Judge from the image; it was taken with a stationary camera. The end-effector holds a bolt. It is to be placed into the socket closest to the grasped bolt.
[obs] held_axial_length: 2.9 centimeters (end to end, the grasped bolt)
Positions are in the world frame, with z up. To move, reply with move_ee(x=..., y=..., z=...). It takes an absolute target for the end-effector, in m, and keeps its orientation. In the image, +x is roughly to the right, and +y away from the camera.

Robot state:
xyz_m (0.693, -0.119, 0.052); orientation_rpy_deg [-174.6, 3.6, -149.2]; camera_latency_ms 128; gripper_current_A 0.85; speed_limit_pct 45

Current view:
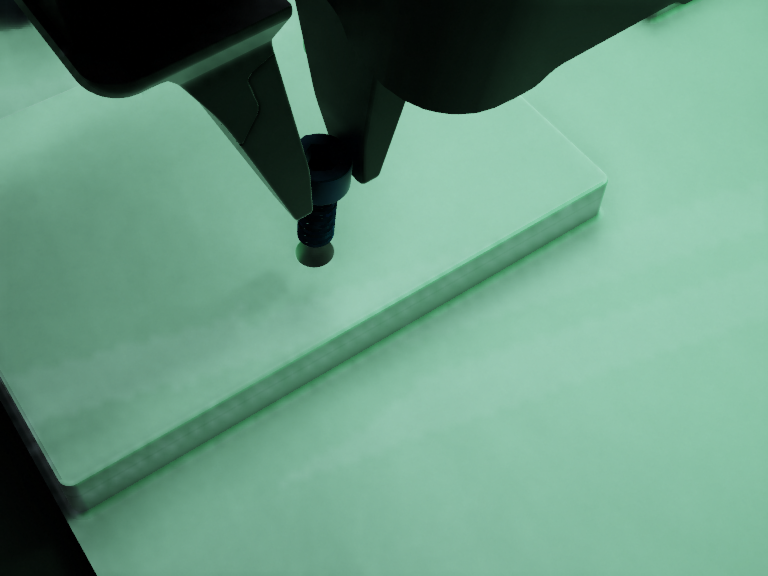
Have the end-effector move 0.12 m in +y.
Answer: move_ee(x=0.693, y=0.001, z=0.052)
